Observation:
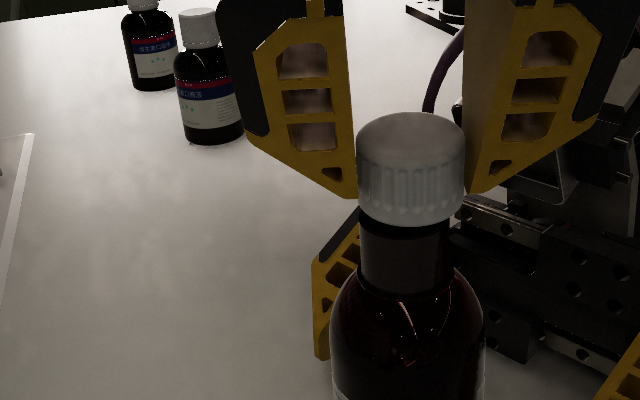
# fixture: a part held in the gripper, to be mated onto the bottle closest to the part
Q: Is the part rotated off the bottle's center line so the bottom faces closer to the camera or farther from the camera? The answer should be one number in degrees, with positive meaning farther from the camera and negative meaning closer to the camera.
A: 5

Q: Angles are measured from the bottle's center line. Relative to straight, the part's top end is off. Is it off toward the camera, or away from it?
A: toward

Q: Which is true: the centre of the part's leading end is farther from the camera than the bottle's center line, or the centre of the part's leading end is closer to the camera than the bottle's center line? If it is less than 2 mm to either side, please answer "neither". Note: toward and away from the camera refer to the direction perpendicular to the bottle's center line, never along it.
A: Farther

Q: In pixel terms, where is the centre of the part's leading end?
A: [409, 196]

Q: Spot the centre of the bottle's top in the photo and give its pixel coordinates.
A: [403, 216]

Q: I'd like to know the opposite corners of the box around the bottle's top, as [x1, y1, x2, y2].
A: [358, 194, 449, 240]

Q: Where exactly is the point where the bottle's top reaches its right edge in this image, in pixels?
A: [450, 215]

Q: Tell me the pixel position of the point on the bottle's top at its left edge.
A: [358, 216]

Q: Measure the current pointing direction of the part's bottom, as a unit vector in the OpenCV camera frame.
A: [0.07, 0.83, 0.56]

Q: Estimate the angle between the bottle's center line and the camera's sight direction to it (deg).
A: 60 degrees

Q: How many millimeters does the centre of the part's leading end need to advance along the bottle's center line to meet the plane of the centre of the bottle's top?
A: 4.8 mm

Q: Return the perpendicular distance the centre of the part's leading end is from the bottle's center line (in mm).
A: 3.4 mm
